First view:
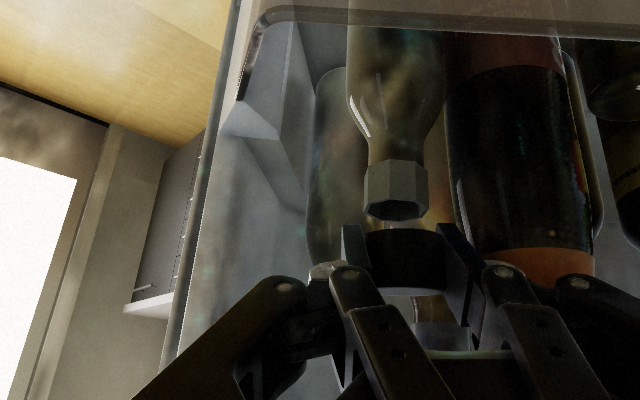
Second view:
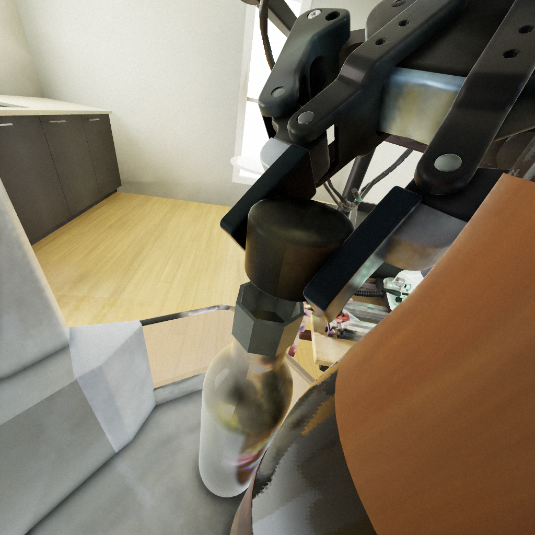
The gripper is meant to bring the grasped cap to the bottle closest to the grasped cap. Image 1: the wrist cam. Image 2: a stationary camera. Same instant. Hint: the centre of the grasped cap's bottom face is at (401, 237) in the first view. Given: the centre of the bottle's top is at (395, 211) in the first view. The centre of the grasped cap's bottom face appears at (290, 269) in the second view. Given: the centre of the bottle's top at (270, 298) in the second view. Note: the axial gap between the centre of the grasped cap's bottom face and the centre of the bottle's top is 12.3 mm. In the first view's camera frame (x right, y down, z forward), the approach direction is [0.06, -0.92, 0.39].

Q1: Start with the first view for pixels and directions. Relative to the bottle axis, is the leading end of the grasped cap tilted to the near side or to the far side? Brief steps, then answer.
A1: Leading end at (401, 237)
20 mm back along its center line: (402, 292)
If it were straight, that would be at (402, 291)
The difference has a component of 1.1 px to the far side
At about 0.57 px/mm, that's 1.1 / 0.57 = 1.9 mm
Its back end leans asin(1.9 / 20) = 5° that way, so its leading end points to the near side
So: near side

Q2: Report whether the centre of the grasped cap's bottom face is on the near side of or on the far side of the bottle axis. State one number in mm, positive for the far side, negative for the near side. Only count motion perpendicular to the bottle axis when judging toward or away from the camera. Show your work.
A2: The first view: leading end at (401, 237), bottle at (395, 211)
The second view: leading end at (290, 269), bottle at (270, 298)
Let g be the gap along the axis, d the offset away from the first view's camera, and s the offset to the right in the first view
s ≈ 2.2 mm
In the first view it looks 9.8 mm out along the axis: 0.93 g + 0.37 d = 9.8
In the second view it looks 11.3 mm out along the axis: 0.75 g - 0.6 d - 0.28 s = 11.3
Solving: g = 12.3 mm, d = -4.5 mm
So: -4.5

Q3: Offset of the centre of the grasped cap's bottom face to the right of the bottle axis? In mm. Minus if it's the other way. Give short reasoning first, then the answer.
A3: Leading end at (401, 237), bottle at (395, 211)
Gap along the axis ≈ 12.3 mm
Pushed straight on, it lands at (401, 207)
Its miss has a component of 5.9 px right
Scale that way ≈ 2.62 px/mm
Offset = 5.9 / 2.62 = 2.3 mm
So: 2.3
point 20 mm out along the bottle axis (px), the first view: (395, 260)
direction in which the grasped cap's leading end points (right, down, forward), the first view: [0.03, -0.95, 0.30]
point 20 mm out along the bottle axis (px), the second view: (282, 251)
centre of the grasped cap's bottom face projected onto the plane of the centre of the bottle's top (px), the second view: (282, 296)
